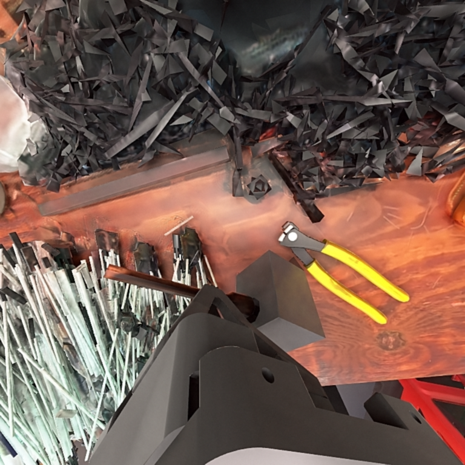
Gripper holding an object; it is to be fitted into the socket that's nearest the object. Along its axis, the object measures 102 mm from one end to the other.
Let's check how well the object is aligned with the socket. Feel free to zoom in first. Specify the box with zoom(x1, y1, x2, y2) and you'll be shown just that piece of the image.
zoom(180, 250, 280, 350)
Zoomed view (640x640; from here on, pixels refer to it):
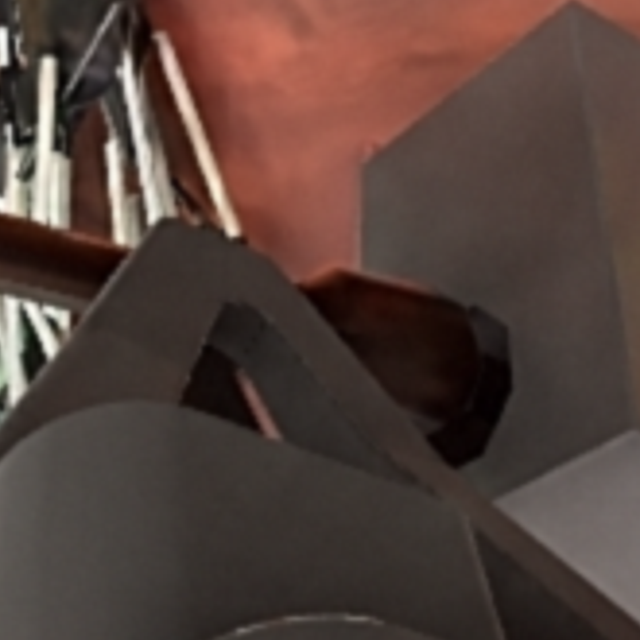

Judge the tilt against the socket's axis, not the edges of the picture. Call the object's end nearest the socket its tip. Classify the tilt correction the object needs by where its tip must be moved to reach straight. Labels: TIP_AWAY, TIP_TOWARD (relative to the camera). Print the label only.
TIP_TOWARD

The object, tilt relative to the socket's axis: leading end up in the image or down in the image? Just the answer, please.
up

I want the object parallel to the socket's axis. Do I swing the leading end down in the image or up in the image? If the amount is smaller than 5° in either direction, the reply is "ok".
down
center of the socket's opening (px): [457, 388]
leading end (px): [451, 369]
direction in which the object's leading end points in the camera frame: [0.81, 0.37, 0.45]
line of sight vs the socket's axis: 54°
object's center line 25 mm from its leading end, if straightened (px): [284, 296]
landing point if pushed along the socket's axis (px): [460, 373]
